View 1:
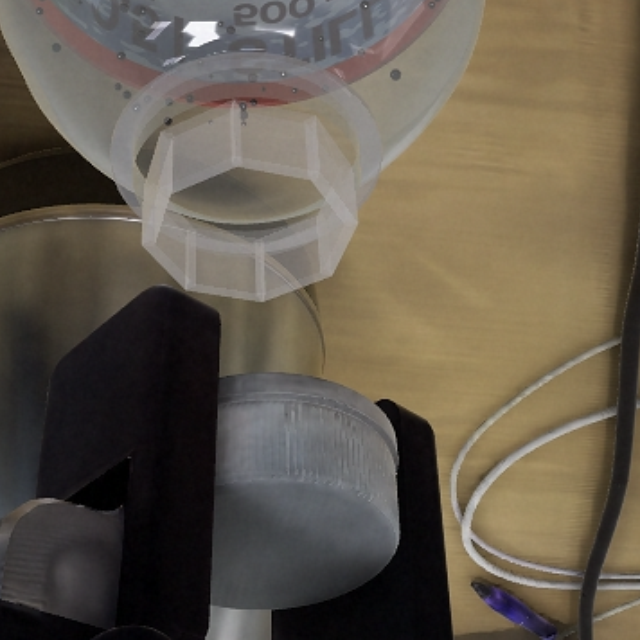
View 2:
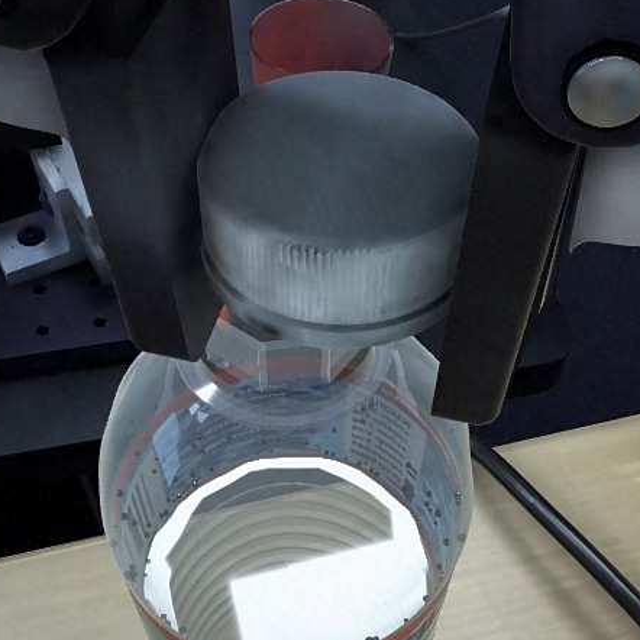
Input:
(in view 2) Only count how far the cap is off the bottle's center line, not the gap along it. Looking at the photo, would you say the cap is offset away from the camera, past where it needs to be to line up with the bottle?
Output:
No
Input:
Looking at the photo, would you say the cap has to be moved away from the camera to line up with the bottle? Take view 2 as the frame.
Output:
Yes
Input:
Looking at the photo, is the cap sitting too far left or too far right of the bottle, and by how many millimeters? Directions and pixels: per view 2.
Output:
Too far right, 6.6 mm
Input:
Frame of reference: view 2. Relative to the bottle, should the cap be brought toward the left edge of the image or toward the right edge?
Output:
It should be brought toward the left edge.
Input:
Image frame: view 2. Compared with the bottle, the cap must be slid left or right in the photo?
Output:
Left
